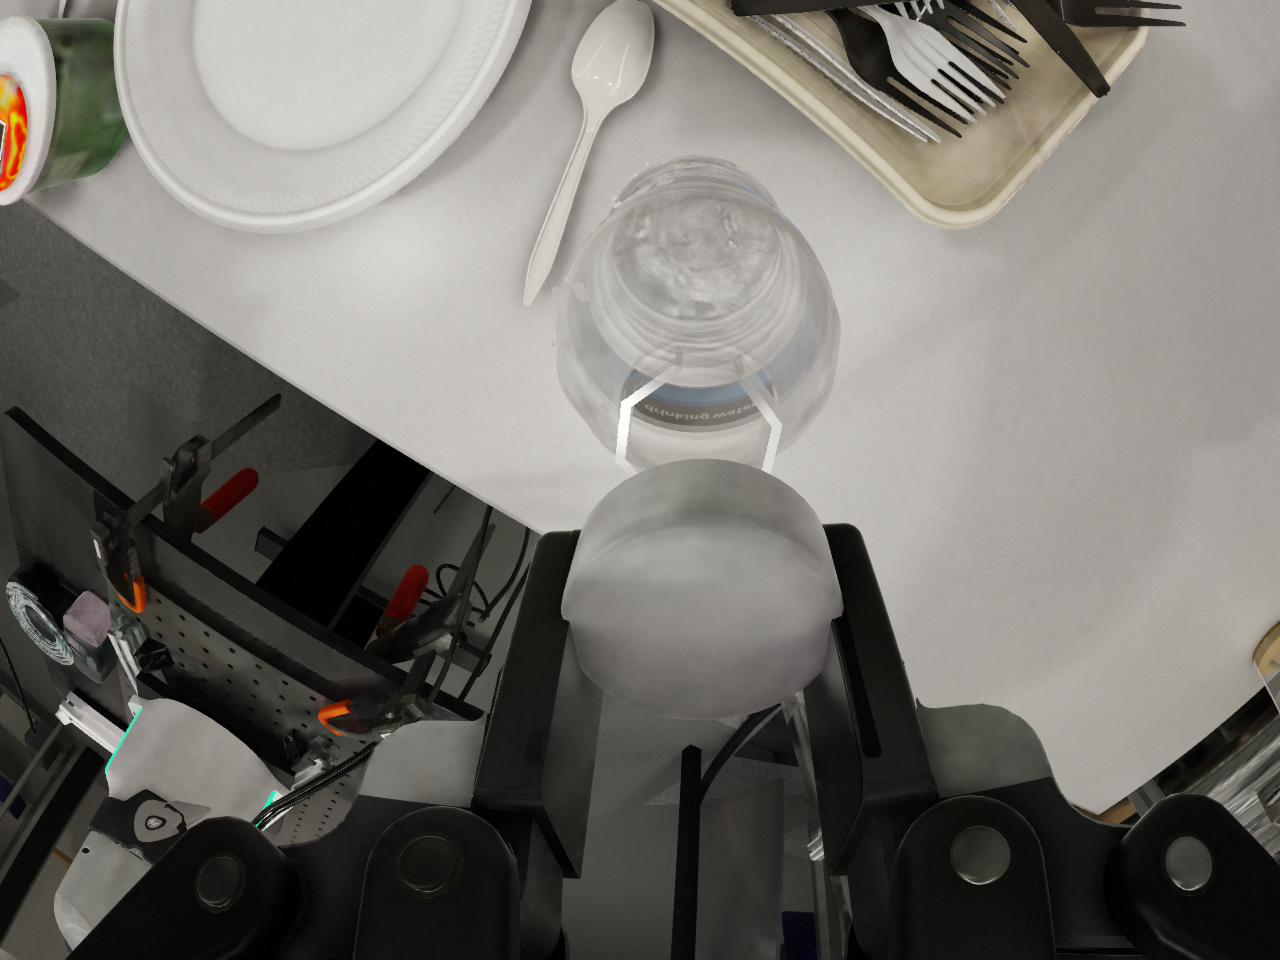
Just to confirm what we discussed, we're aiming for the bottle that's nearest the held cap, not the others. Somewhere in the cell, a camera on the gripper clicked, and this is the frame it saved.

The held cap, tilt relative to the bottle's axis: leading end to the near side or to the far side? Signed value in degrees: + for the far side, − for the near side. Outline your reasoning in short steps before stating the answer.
If it were straight, the held cap would be seen about 39° from end-on
It's seen about 38° from end-on
Its tail end leans 39 - 38 = 1° to the near side, so its leading end points to the far side
Answer: 1

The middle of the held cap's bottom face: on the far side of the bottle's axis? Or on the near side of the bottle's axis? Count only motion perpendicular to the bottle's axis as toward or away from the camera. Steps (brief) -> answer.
Leading end at [702, 565], bottle at [698, 443]
Gap along the axis ≈ 20.9 mm
Pushed straight on, it lands at [702, 475]
Its miss has a component of 32.2 px to the far side
Scale that way ≈ 6.12 px/mm
Offset = 32.2 / 6.12 = 5.3 mm
Answer: Far side
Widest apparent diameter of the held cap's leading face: 250 px
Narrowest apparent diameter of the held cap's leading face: 198 px
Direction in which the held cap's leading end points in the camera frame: [0.08, -0.51, 0.86]
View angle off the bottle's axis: 27°
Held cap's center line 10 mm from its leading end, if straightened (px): [702, 624]
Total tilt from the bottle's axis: 0°
